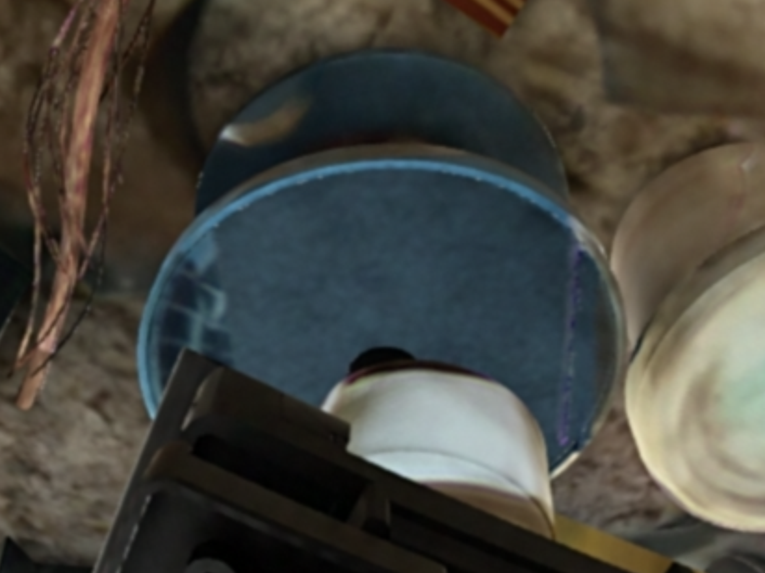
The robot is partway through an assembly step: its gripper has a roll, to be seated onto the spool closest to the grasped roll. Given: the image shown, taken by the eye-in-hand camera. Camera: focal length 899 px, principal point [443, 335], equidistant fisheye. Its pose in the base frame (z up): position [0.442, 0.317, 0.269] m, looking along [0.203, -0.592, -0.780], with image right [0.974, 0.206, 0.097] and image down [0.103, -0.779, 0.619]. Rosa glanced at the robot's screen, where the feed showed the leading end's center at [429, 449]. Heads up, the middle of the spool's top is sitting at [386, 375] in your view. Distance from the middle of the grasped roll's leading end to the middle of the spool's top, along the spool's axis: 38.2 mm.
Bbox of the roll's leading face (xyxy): [316, 357, 546, 526]
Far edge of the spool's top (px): [403, 526]
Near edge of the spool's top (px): [363, 162]
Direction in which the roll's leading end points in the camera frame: [0.13, -0.59, 0.80]
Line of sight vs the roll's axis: 44.4°
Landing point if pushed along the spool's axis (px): [416, 344]
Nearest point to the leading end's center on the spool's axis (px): [394, 481]
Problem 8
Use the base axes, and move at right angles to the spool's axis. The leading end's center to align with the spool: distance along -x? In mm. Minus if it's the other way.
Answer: +6.0
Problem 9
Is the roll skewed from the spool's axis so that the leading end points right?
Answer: Yes
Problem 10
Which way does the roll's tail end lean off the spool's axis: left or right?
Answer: Left
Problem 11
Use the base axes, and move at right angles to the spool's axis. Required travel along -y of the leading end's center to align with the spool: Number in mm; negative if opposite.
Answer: +11.6
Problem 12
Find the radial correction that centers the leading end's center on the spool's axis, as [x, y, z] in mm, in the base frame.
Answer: [-6.0, -11.6, 0.0]
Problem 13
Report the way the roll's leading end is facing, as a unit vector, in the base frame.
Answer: [0.23, 0.01, -0.97]
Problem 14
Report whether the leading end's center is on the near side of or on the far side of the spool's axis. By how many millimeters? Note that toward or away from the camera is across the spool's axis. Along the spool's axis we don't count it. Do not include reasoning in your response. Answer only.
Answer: Near side, 9.8 mm
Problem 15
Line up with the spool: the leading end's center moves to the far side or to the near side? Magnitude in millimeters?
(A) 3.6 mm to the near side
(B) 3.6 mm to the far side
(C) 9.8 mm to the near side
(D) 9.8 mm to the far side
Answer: D
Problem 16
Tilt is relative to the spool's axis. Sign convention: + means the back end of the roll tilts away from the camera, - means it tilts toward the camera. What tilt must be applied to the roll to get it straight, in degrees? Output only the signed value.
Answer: +2.6
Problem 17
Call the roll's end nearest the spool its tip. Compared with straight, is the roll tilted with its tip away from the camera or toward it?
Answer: It's tilted with its tip away from the camera.
